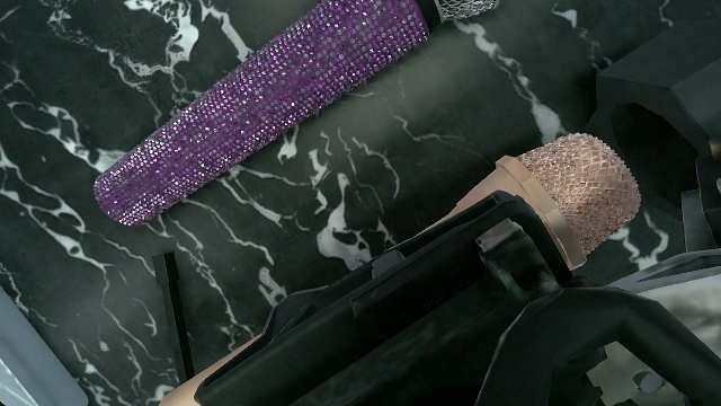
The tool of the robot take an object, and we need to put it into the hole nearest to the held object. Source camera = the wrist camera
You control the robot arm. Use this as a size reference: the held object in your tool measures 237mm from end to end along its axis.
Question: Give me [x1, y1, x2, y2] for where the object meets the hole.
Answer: [441, 0, 721, 280]
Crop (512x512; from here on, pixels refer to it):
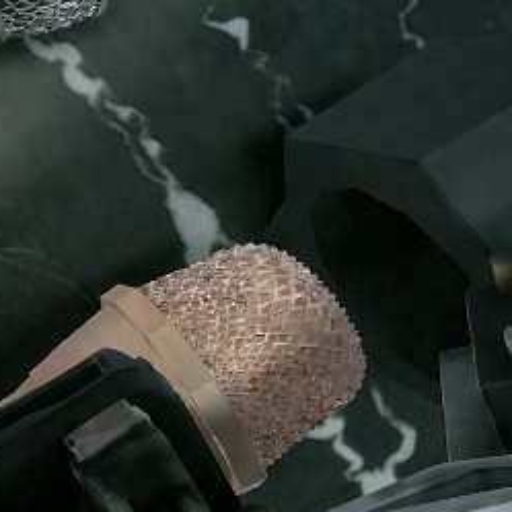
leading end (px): [316, 305]
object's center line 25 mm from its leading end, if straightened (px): [207, 369]
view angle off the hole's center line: 68 deg
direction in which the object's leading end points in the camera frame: [0.82, -0.54, -0.19]

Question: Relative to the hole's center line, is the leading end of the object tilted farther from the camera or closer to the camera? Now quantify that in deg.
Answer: 0 deg
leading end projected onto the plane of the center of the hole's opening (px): [396, 258]
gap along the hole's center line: 17.4 mm
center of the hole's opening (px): [395, 289]

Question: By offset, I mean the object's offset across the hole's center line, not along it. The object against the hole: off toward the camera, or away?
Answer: toward the camera

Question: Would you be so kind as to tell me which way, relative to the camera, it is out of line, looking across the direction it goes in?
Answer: Toward the camera
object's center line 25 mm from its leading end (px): [207, 369]
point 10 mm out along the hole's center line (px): [351, 315]
